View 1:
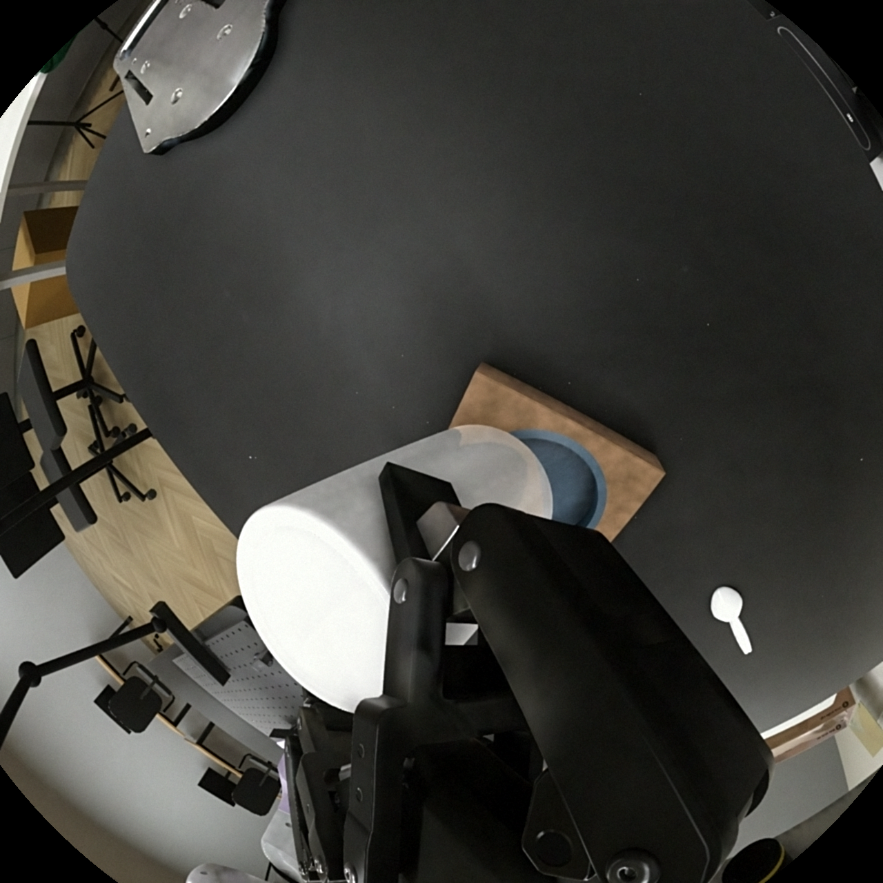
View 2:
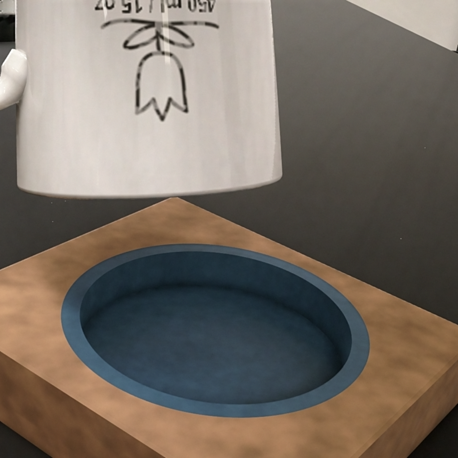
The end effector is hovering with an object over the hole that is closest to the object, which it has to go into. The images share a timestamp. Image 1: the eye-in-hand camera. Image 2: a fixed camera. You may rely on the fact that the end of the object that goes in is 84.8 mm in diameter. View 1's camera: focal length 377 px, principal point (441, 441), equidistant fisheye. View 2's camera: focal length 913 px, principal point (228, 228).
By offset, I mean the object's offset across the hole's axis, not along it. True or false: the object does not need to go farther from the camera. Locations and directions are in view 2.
True

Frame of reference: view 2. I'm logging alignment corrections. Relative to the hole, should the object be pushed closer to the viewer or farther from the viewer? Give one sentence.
It should be pushed closer to the viewer.

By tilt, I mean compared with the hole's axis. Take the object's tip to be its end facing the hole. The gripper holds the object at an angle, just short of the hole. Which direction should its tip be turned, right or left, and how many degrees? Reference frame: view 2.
Left, 9 degrees

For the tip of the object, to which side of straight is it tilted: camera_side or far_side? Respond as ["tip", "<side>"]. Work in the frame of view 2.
["tip", "camera_side"]

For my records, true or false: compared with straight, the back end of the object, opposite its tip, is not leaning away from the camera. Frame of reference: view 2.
False

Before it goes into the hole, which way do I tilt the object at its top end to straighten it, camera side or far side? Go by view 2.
Camera side

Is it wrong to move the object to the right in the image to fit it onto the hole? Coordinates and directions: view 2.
No

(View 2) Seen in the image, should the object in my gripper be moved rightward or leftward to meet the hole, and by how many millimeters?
Rightward, 26.0 mm
